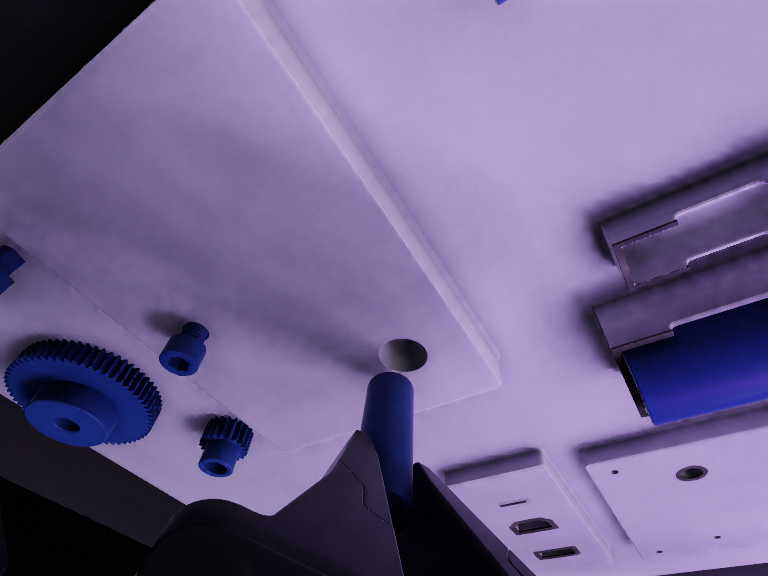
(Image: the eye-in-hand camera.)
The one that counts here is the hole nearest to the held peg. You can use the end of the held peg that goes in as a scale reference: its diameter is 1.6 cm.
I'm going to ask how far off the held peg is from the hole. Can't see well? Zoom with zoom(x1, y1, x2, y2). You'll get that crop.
zoom(230, 250, 520, 540)
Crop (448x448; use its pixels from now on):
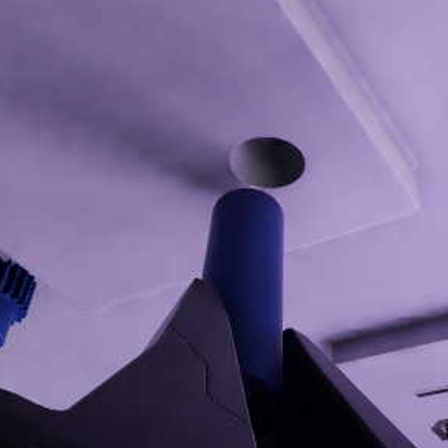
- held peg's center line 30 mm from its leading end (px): [238, 318]
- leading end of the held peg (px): [248, 217]
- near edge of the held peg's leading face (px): [250, 186]

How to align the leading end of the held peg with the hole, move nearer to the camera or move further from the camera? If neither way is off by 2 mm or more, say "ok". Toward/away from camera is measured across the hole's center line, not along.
nearer

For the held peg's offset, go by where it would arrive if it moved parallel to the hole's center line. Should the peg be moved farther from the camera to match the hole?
No
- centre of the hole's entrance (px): [267, 163]
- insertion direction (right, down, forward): [0.08, -0.63, 0.77]
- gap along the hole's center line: 10.2 mm
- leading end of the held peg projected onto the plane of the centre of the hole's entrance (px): [250, 181]
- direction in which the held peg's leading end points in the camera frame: [0.07, -0.41, 0.91]

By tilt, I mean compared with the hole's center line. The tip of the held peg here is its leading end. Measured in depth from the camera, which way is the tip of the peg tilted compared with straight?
Away from the camera

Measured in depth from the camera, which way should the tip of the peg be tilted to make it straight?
Toward the camera
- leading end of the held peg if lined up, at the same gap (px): [265, 199]
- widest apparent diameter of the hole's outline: 74 px
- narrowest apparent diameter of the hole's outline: 51 px
